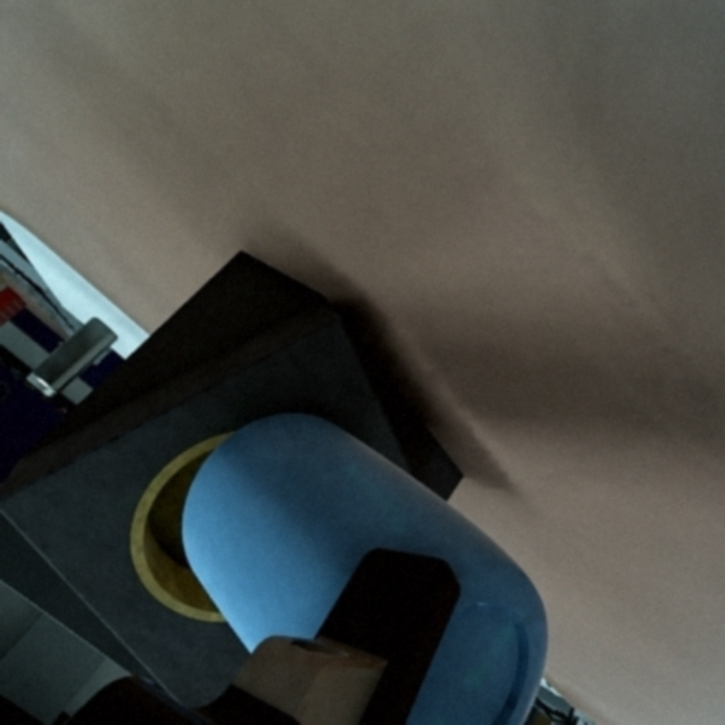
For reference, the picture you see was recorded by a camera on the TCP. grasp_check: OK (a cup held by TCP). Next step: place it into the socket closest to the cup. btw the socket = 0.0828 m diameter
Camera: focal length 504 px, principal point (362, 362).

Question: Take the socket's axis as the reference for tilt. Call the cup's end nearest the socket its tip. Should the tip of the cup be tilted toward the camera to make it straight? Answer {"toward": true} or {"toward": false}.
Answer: {"toward": true}
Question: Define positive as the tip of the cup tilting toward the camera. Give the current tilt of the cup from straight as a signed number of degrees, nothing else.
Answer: -6.6
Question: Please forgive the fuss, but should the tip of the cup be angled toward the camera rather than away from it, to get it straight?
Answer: Yes
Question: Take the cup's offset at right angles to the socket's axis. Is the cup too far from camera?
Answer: No
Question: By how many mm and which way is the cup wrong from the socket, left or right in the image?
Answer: 15.8 mm right
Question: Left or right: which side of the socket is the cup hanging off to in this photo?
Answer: right
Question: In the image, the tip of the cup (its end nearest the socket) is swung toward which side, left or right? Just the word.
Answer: left
